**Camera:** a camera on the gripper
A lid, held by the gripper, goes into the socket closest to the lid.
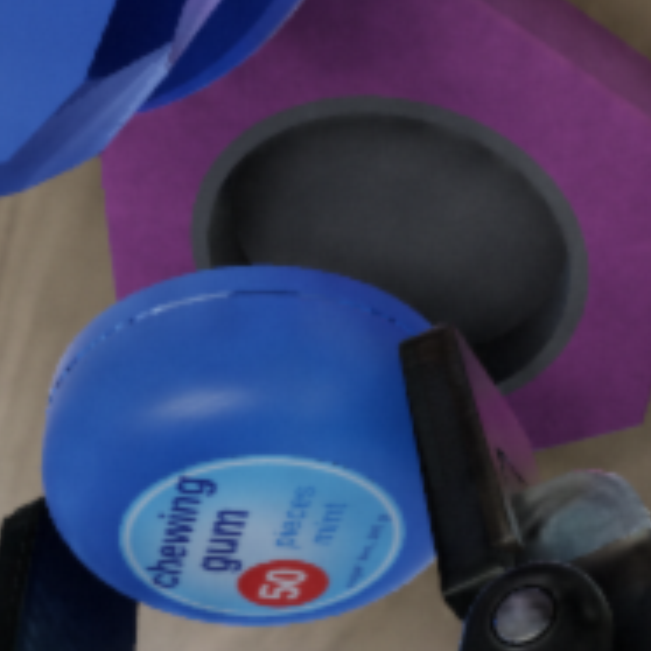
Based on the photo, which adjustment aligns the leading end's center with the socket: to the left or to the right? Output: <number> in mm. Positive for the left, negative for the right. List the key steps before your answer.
Leading end at (258, 417), socket at (384, 273)
Gap along the axis ≈ 34.5 mm
Pushed straight in, it lands at (313, 260)
Its miss has a component of 71.7 px to the left
Scale that way ≈ 6.41 px/mm
Offset = 71.7 / 6.41 = 11.2 mm
Final answer: -11.2
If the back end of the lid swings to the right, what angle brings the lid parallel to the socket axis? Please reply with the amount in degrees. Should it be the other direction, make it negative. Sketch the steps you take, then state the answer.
Leading end at (258, 417)
20 mm back along its center line: (263, 538)
If it were straight, that would be at (216, 535)
The difference has a component of 45.9 px to the right
At about 8.46 px/mm, that's 45.9 / 8.46 = 5.4 mm
Its back end leans asin(5.4 / 20) = 16° that way, so its leading end points to the left
Final answer: -16
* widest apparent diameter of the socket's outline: 368 px
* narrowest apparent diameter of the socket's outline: 281 px
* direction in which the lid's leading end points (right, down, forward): [-0.08, -0.49, 0.87]
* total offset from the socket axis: 11.3 mm
